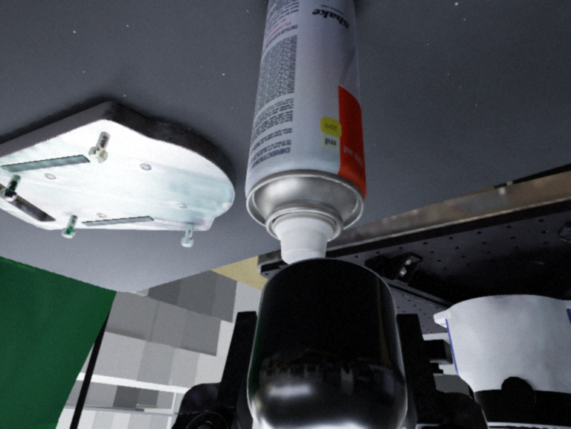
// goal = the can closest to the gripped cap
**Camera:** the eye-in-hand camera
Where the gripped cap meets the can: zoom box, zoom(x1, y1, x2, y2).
zoom(130, 139, 420, 429)
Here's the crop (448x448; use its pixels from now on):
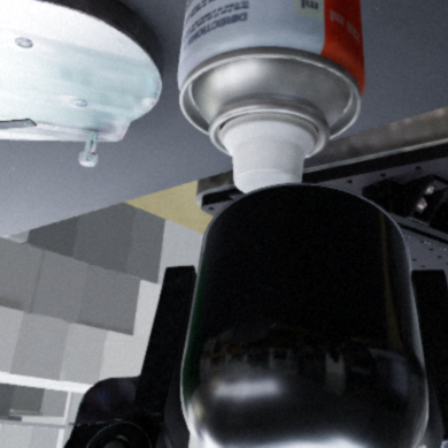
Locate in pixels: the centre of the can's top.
[267, 186]
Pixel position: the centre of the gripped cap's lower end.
[303, 259]
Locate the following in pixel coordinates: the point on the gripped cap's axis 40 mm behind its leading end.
[301, 413]
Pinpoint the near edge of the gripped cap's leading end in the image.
[307, 181]
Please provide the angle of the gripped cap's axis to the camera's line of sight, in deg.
49°
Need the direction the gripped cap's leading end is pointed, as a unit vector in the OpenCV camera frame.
[0.10, -0.58, 0.81]
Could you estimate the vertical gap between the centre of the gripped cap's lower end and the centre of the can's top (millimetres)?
15.6 mm
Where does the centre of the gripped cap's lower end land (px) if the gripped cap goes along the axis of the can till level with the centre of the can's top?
[303, 201]
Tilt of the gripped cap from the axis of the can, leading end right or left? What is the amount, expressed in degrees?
right, 1°
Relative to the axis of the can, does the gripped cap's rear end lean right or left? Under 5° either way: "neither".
neither
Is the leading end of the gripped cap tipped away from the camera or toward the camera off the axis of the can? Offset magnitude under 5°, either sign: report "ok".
away
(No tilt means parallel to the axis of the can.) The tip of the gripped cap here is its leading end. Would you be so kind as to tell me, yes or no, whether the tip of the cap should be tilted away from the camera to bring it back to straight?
No
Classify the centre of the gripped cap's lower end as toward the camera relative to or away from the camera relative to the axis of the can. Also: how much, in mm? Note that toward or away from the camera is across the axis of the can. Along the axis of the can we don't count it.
away, 10.3 mm
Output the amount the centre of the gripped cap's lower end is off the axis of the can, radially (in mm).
14.0 mm
